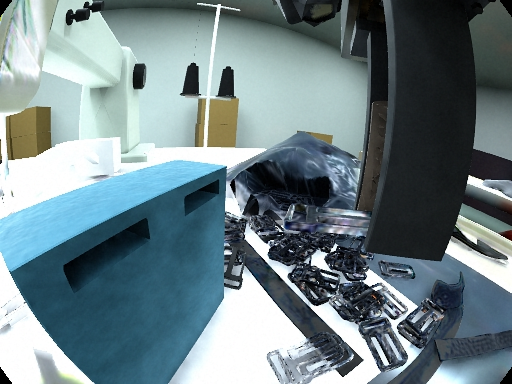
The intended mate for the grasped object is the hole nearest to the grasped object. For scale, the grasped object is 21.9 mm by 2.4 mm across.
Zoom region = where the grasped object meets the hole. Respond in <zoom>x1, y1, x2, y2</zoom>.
<zoom>140, 20, 400, 280</zoom>
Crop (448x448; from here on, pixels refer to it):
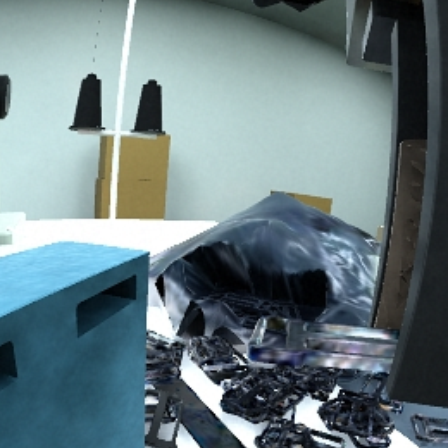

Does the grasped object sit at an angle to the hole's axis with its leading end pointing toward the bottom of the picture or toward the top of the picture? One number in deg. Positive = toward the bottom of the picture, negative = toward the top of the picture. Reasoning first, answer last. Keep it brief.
Leading end at [253, 334]
20 mm back along its center line: [354, 344]
If it were straight, that would be at [353, 351]
The difference has a component of 7.6 px toward the top of the picture
At about 5.19 px/mm, that's 7.6 / 5.19 = 1.5 mm
Its rear end leans asin(1.5 / 20) = 4° that way, so its leading end points toward the bottom of the picture
So: 4

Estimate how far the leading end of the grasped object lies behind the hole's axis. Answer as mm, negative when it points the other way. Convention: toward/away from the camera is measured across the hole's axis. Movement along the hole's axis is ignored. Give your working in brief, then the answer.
Leading end at [253, 334], hole at [110, 302]
Gap along the axis ≈ 32.1 mm
Pushed straight in, it lands at [108, 306]
Its miss has a component of 1.3 px toward the viewer
Scale that way ≈ 2.11 px/mm
Offset = 1.3 / 2.11 = 0.6 mm
So: -0.6
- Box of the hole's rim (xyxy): [75, 273, 136, 338]
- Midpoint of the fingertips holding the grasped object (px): [434, 368]
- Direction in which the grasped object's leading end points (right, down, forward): [-0.96, -0.09, 0.25]
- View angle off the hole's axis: 62 degrees
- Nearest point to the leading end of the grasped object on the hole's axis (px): [254, 329]
